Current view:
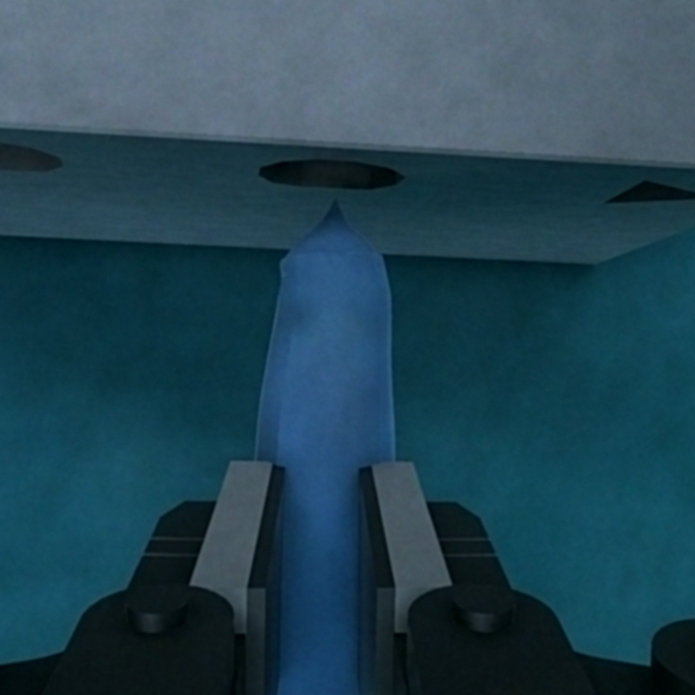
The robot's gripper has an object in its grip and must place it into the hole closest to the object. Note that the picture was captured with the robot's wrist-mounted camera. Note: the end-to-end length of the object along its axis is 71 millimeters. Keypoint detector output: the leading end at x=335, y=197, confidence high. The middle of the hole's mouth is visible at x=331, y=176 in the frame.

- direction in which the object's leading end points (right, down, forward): [0.04, -0.97, 0.25]
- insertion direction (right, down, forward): [0.03, -0.98, 0.20]
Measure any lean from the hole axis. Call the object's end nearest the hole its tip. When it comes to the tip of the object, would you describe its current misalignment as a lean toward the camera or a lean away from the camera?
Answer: Away
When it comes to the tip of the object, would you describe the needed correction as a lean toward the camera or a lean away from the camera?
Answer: Toward
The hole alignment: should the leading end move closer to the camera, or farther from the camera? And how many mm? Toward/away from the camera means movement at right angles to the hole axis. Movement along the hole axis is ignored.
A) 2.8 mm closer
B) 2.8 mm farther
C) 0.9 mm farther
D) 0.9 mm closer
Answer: A
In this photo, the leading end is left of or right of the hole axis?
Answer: right
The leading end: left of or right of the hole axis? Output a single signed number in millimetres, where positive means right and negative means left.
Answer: +0.6
